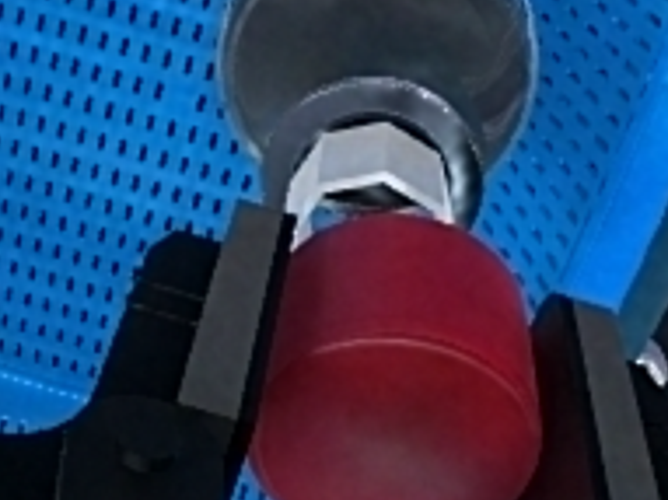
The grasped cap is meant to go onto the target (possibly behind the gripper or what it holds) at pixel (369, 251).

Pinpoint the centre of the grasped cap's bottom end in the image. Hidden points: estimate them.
(393, 327)
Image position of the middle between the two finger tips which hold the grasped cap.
(396, 354)
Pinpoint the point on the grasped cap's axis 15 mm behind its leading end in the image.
(392, 415)
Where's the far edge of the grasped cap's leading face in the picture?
(391, 428)
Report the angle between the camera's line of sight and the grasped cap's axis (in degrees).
36
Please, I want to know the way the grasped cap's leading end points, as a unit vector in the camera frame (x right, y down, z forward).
[-0.04, -0.54, 0.84]
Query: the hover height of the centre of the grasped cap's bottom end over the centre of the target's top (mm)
31.7
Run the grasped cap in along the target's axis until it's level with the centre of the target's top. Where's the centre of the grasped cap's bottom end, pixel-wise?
(393, 201)
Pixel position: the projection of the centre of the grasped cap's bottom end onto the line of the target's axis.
(364, 384)
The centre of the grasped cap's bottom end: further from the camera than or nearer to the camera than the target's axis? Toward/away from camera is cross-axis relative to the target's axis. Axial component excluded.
nearer
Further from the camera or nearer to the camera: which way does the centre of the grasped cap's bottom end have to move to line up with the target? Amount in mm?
7.6 mm further
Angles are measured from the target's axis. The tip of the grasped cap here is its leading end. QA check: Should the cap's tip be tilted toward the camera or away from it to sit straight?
The tip should be tilted 4° away from the camera.
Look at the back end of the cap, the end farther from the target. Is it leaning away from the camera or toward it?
Away
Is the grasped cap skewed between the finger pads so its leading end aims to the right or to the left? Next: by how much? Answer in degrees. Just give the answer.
1° left
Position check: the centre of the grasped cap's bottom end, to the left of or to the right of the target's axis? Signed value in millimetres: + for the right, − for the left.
3.2
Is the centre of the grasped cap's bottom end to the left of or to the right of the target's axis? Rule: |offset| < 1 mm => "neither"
right
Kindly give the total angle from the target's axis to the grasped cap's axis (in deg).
4
